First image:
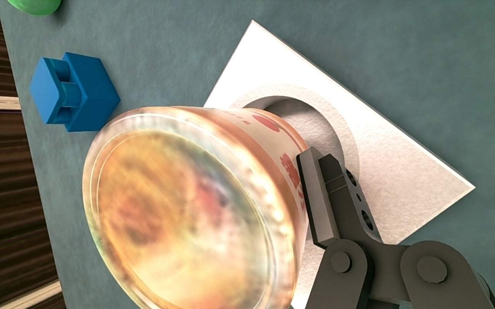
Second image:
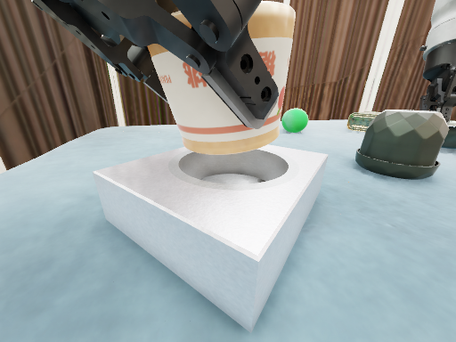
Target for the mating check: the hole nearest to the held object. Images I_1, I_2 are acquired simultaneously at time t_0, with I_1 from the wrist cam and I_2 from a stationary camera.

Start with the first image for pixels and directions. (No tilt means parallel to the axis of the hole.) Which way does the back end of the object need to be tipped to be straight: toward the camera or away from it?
The back end needs to be tipped away from the camera.
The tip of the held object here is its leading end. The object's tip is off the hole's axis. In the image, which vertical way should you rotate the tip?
Down
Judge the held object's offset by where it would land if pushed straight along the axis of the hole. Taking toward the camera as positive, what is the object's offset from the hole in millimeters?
-6 mm
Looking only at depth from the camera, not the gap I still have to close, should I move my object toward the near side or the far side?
Toward the near side.
